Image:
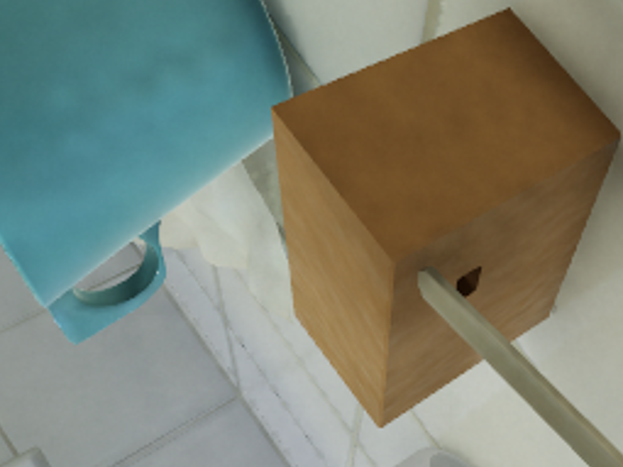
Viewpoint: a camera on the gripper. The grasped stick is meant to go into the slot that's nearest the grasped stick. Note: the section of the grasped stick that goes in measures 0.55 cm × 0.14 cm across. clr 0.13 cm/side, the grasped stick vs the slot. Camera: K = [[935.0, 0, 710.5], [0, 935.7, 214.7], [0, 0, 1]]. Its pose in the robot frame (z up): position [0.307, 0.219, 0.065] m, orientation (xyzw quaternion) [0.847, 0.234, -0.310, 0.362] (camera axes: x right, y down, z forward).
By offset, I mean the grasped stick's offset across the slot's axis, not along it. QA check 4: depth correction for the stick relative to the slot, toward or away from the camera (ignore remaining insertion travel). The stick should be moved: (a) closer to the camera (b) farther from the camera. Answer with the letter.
b
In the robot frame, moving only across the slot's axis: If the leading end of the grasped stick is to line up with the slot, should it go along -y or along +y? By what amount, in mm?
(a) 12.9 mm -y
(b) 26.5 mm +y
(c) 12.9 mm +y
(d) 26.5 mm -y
a
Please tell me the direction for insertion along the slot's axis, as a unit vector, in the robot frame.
[-0.98, 0.19, 0.00]
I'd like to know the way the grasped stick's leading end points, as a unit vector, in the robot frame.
[-1.00, -0.05, 0.03]
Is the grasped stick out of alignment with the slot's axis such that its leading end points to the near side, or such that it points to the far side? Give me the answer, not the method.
Far side
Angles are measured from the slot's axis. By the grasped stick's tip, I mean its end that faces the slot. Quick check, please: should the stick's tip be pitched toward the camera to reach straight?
Yes
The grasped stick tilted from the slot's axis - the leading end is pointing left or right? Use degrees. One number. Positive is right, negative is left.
-5.7
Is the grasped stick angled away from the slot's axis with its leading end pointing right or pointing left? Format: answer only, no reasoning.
Left
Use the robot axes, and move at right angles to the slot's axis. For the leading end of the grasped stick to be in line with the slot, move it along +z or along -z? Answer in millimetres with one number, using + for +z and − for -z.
-8.4
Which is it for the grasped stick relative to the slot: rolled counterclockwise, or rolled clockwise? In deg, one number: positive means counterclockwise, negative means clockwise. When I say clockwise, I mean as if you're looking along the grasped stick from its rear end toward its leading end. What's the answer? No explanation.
-6.9
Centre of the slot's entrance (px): [467, 285]
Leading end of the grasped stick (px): [422, 276]
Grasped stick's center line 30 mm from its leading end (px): [590, 444]
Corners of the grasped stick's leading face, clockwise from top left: [418, 264], [427, 259], [426, 289], [417, 293]
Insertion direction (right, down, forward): [-0.65, -0.73, 0.21]
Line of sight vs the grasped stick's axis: 57.7 deg
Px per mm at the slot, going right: 7.5
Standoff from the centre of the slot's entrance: 0.8 mm
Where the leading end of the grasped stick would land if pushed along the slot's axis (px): [418, 272]
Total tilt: 13.5 deg
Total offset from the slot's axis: 15.6 mm
